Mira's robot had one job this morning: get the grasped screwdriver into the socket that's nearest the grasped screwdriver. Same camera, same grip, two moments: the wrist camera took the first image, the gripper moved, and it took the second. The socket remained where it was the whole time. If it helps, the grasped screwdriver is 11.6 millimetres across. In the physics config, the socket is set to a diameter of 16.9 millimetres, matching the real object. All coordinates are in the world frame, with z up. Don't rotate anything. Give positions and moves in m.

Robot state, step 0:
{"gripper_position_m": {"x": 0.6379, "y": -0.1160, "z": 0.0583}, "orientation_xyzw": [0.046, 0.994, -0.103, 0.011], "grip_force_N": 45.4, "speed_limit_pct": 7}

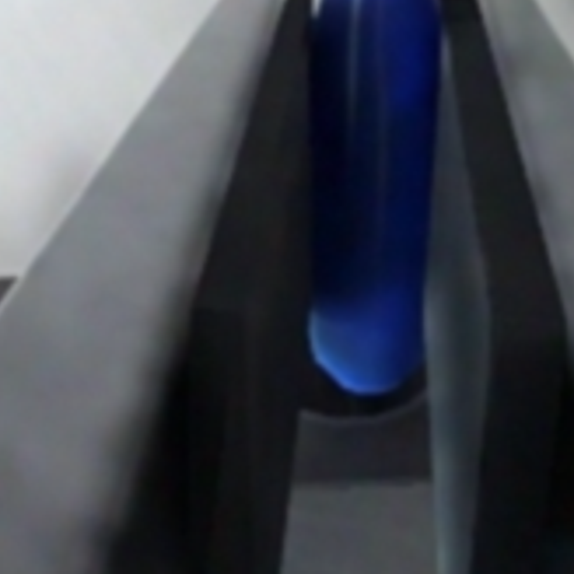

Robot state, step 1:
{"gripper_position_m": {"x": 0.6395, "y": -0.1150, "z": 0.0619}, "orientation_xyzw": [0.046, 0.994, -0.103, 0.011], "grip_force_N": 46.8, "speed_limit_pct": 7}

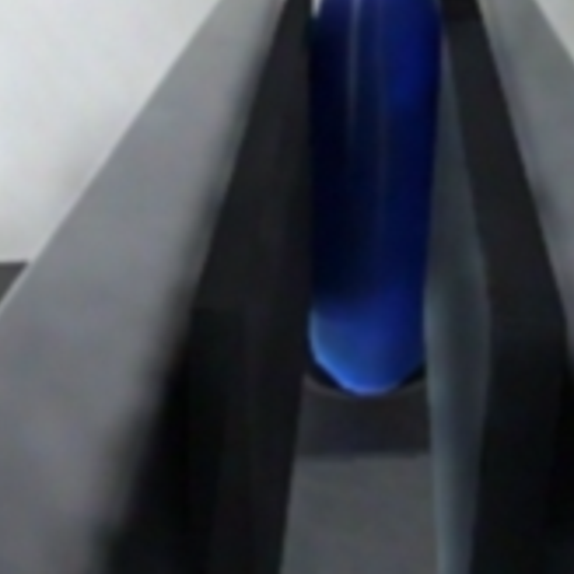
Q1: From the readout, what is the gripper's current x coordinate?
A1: 0.6395
